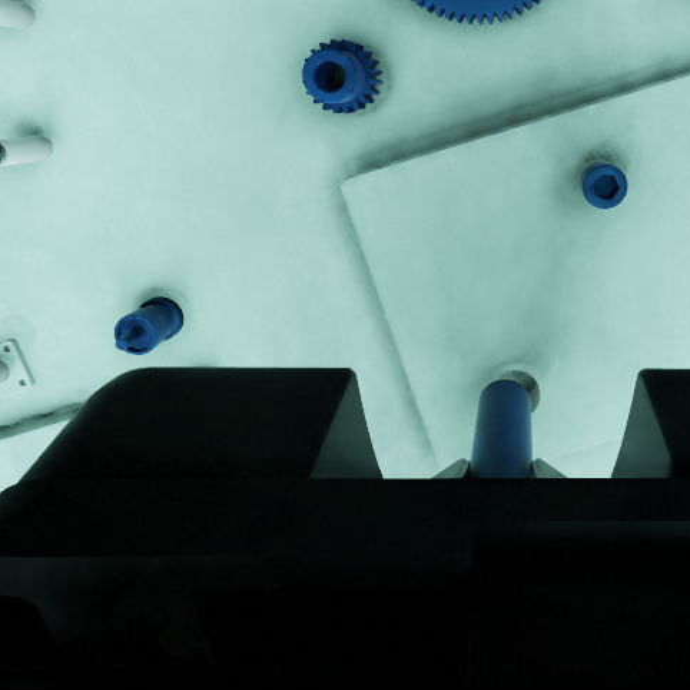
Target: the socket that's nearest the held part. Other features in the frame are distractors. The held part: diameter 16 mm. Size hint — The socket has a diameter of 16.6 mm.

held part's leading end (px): (504, 403)
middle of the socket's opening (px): (513, 395)
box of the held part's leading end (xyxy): [478, 378, 531, 427]
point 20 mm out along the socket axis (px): (514, 429)
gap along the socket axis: 9.0 mm
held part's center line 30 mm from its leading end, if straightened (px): (504, 463)
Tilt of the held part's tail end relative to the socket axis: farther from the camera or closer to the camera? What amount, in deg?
0°
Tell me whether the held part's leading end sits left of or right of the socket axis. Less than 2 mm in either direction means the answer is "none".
left
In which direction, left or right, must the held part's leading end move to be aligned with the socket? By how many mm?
right, 2.8 mm
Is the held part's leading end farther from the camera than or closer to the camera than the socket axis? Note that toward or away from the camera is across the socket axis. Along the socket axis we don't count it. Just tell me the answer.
closer
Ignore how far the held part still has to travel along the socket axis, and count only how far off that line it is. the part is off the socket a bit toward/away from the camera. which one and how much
toward, 2.1 mm
